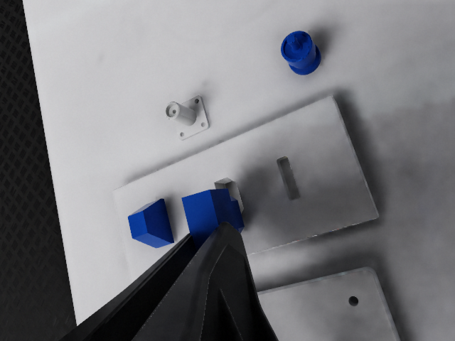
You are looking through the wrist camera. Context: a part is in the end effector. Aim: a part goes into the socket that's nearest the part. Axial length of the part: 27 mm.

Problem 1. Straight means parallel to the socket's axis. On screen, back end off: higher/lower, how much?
Lower, 4.2°

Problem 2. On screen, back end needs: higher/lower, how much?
Higher, 4.2°

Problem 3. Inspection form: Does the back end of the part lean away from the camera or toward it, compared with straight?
The back end leans 2.7° toward the camera.

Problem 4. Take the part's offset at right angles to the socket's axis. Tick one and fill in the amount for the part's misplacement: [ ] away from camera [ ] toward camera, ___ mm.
Toward camera, 2.3 mm

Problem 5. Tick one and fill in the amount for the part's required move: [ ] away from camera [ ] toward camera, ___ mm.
Away from camera, 2.3 mm

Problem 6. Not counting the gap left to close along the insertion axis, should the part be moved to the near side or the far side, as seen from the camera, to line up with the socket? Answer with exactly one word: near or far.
far

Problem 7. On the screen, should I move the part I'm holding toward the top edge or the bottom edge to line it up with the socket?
top

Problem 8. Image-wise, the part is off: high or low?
Low
